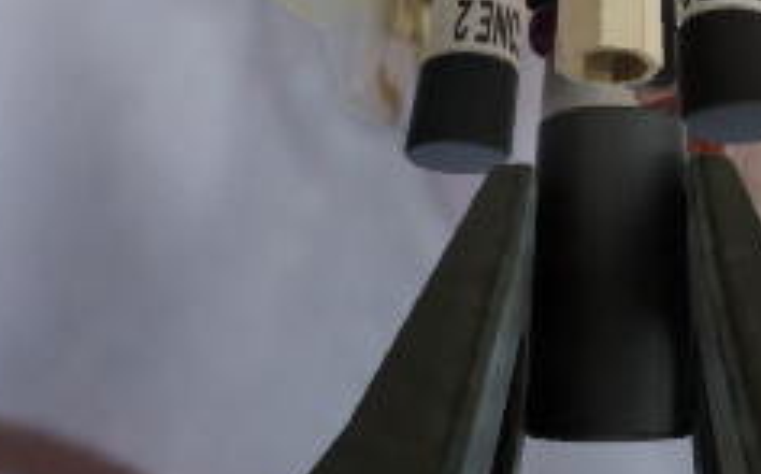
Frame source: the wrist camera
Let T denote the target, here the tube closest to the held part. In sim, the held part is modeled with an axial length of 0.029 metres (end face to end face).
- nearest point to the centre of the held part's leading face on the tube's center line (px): x=607, y=120
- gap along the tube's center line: 6.4 mm
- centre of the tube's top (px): x=608, y=67
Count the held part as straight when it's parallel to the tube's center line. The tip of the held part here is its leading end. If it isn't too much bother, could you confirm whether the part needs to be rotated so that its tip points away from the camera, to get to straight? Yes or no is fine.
Yes
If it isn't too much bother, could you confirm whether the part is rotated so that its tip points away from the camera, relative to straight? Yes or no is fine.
No
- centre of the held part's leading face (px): x=611, y=120
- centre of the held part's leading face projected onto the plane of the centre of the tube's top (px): x=612, y=68
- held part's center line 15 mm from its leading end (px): x=611, y=266
